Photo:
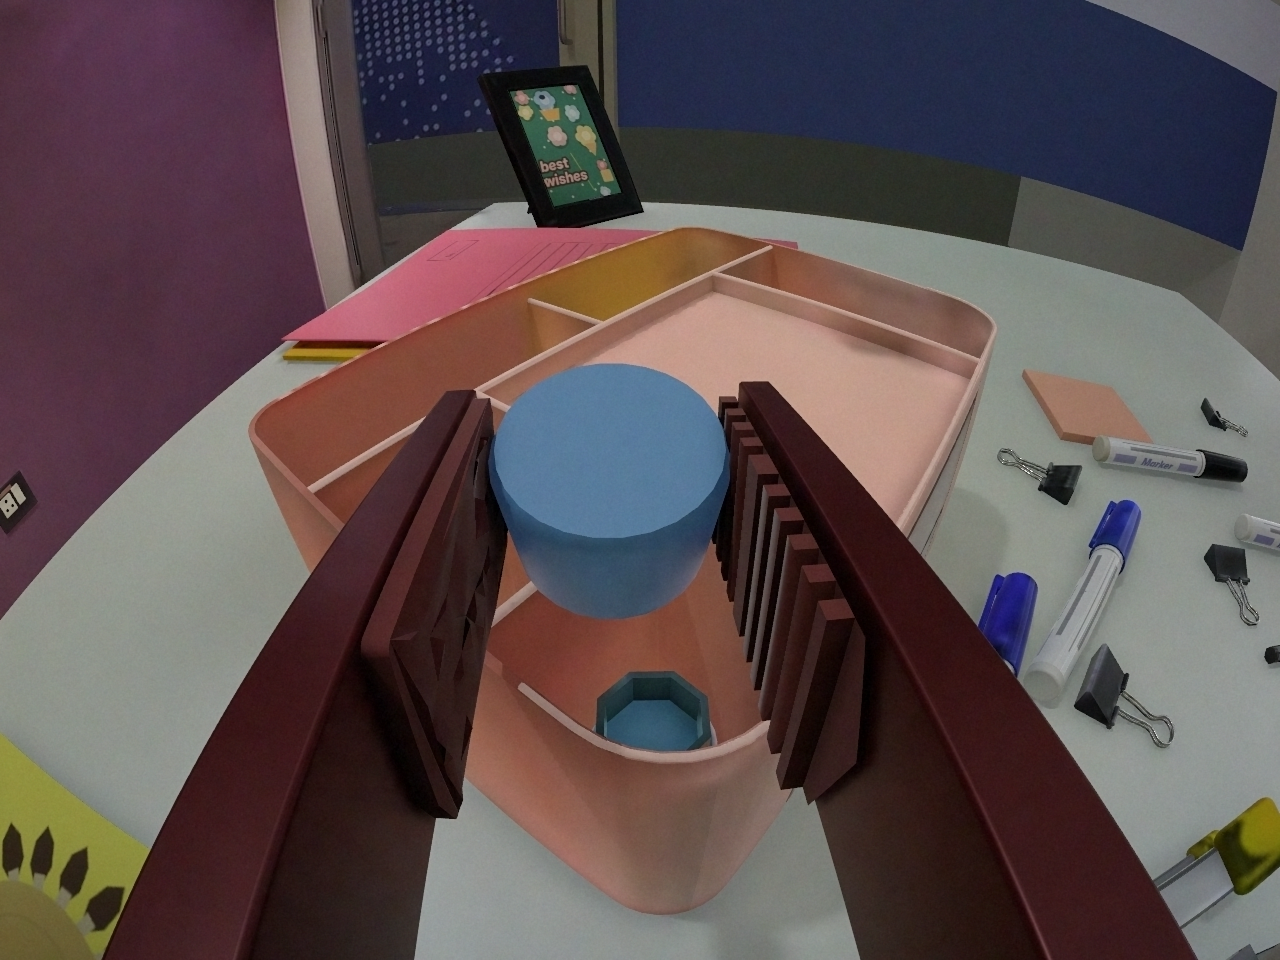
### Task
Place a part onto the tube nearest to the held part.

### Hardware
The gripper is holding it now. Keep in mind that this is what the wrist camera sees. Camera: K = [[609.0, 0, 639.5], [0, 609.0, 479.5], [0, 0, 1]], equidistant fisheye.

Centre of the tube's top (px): (653, 717)
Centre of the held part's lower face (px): (612, 540)
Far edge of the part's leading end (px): (612, 469)
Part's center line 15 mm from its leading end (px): (610, 473)
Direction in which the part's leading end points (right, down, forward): [-0.02, 0.62, 0.79]
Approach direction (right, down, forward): [0.01, 0.78, 0.62]
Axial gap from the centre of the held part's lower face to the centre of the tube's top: 34 mm
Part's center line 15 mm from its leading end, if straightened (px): (607, 453)
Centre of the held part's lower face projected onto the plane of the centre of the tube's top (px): (619, 674)
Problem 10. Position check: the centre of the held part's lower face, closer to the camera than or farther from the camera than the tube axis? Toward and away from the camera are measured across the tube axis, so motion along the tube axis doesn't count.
Farther
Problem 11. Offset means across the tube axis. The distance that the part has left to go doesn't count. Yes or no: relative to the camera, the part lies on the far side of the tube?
Yes
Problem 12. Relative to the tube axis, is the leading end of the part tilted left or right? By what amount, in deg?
1.4 degrees left
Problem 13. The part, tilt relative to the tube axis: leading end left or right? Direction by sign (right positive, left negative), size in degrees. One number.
-1.4
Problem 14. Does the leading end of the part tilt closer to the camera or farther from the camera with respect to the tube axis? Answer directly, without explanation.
Farther
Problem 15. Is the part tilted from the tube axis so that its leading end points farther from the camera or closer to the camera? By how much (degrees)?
13.4 degrees farther
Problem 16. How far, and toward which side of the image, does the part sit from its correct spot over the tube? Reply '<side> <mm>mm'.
left 6mm
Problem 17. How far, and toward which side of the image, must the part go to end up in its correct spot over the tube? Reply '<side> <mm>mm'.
right 6mm
